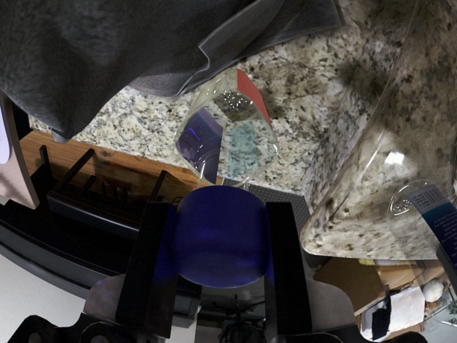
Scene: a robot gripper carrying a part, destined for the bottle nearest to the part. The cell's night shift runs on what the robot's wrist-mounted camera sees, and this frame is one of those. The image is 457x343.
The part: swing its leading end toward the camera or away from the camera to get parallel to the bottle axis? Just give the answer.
Away
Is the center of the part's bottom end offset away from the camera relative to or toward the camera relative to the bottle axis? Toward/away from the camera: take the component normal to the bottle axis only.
Toward
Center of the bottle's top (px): (222, 191)
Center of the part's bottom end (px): (222, 219)
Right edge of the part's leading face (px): (268, 222)
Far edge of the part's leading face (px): (220, 244)
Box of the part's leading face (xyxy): [177, 184, 268, 245]
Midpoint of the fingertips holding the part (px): (220, 220)
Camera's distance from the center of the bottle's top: 10.8 cm
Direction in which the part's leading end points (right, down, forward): [0.06, -0.60, 0.80]
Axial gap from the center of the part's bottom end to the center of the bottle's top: 31.7 mm
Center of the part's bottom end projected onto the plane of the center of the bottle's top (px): (226, 167)
